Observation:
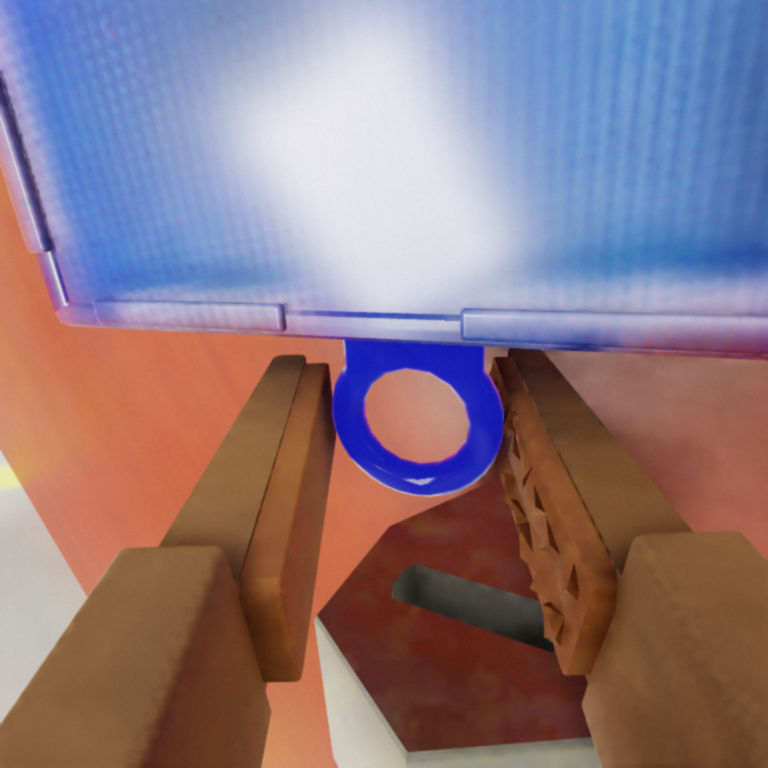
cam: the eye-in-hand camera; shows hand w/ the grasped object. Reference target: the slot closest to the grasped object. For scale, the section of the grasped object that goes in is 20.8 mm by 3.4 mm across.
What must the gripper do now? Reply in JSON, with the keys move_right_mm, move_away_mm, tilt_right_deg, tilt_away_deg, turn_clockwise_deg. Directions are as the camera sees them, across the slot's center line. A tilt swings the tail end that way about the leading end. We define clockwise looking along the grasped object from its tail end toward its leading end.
{"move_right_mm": 7.6, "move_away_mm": 4.7, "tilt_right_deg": -1, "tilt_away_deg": 3, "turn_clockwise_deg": 9}
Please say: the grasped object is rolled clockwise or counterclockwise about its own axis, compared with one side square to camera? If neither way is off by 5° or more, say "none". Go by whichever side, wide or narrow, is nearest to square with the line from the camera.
Clockwise
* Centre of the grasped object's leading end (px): [416, 491]
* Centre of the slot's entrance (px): [475, 602]
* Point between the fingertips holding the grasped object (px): [407, 397]
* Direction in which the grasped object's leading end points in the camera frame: [0.05, 0.92, 0.38]
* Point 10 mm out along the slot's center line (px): [475, 547]
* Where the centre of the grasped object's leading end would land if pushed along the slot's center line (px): [422, 625]
